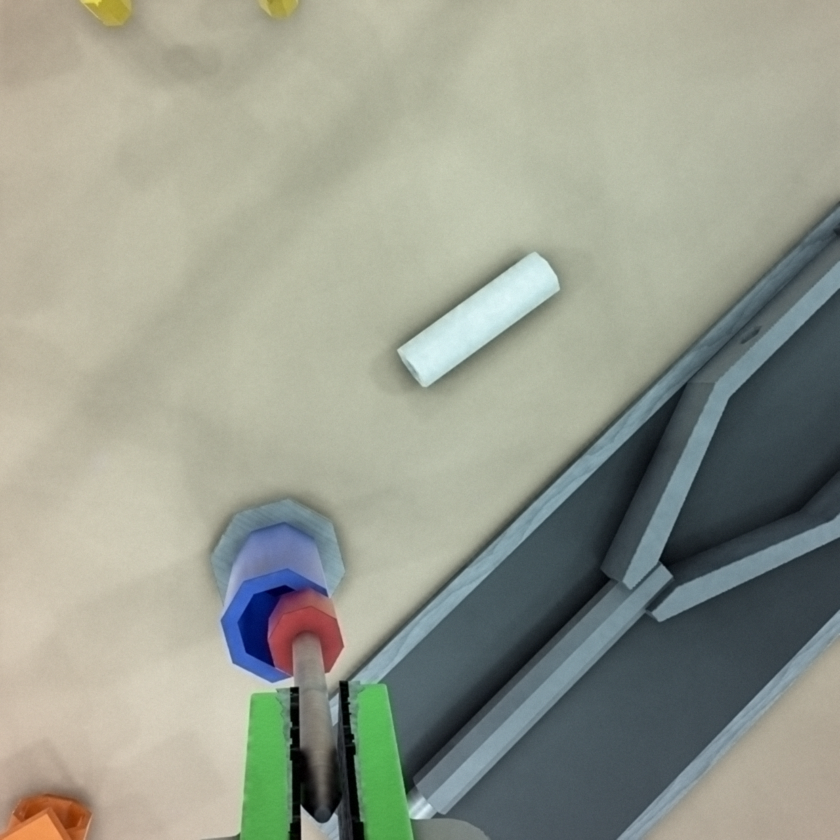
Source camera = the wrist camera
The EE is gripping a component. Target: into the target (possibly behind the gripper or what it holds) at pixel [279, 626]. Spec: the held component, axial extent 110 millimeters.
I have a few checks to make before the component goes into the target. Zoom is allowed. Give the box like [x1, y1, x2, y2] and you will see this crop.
[200, 490, 450, 740]
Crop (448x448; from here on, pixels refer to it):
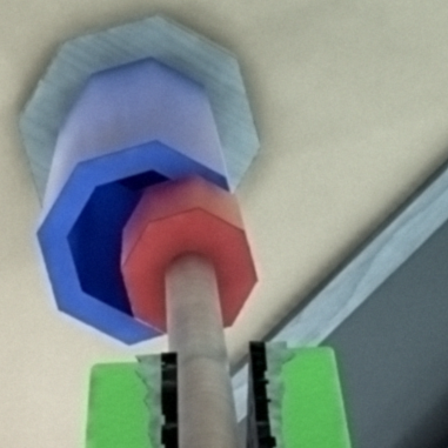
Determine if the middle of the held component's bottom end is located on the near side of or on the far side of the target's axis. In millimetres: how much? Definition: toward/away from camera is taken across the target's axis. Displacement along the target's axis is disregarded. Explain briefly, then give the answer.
Leading end at (186, 235), target at (142, 243)
Gap along the axis ≈ 0.3 mm
Pushed straight in, it lands at (186, 234)
Its miss has a component of 4.2 px to the near side
Scale that way ≈ 6.36 px/mm
Offset = 4.2 / 6.36 = 0.7 mm
So: Near side, 0.7 mm
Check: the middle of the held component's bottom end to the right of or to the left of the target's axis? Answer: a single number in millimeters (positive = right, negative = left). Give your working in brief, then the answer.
Leading end at (186, 235), target at (142, 243)
Gap along the axis ≈ 0.3 mm
Pushed straight in, it lands at (186, 234)
Its miss has a component of 44.1 px right
Scale that way ≈ 6.55 px/mm
Offset = 44.1 / 6.55 = 6.7 mm
So: 6.7
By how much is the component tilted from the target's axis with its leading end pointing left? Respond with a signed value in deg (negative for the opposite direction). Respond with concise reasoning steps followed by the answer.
Leading end at (186, 235)
50 mm back along its center line: (196, 343)
If it were straight, that would be at (199, 349)
The difference has a component of 2.5 px left
At about 8.22 px/mm, that's 2.5 / 8.22 = 0.3 mm
Its back end leans asin(0.3 / 50) = 0° that way
So: 0
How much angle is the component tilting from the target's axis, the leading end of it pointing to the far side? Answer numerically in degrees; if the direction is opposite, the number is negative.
1
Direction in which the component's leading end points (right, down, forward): [-0.16, -0.04, 0.99]
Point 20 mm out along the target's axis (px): (143, 283)
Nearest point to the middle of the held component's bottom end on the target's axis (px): (142, 244)
